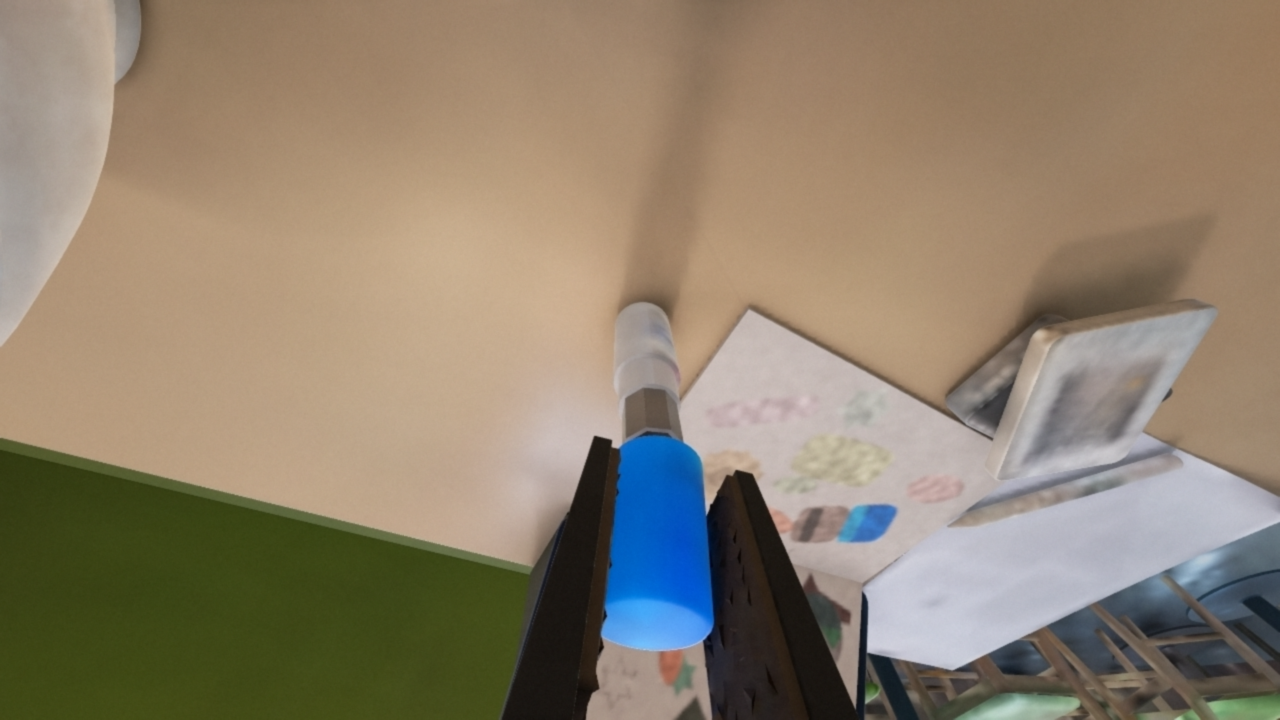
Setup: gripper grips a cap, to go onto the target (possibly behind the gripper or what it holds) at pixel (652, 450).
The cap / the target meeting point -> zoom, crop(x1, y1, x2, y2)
crop(470, 310, 860, 700)
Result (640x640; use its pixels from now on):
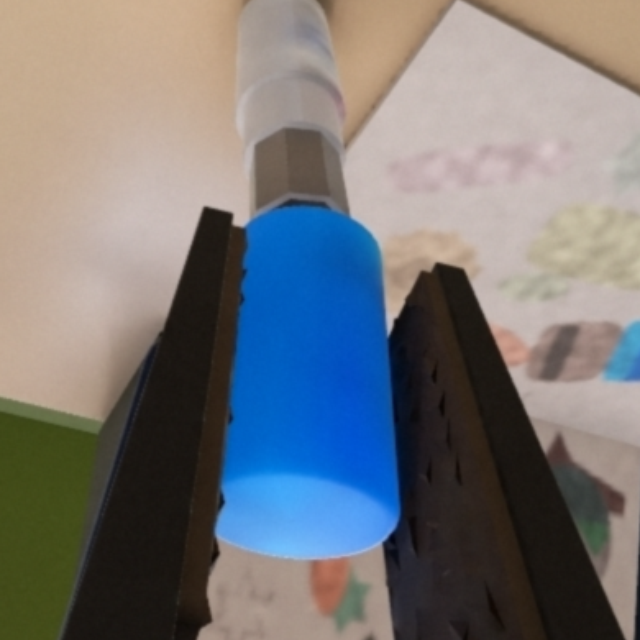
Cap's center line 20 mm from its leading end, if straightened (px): (316, 373)
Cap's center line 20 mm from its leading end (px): (300, 376)
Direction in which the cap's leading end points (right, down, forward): [0.07, -0.57, 0.82]
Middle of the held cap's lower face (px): (305, 258)
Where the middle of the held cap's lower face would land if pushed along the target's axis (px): (300, 200)
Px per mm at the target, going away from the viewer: 3.9
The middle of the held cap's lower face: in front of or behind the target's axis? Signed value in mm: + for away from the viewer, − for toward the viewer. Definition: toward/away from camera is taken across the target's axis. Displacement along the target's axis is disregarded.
-7
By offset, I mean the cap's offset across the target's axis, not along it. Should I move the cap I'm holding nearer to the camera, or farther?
I should move it farther.
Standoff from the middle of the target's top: 13 mm
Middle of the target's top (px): (300, 230)
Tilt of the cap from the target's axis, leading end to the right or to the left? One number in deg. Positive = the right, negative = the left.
6.4
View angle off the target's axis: 45.7°
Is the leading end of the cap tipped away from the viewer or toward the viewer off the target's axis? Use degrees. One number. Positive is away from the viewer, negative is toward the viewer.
-2.0
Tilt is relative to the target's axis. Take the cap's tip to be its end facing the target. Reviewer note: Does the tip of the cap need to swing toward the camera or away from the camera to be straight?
The tip needs to swing 2.0° away from the camera.
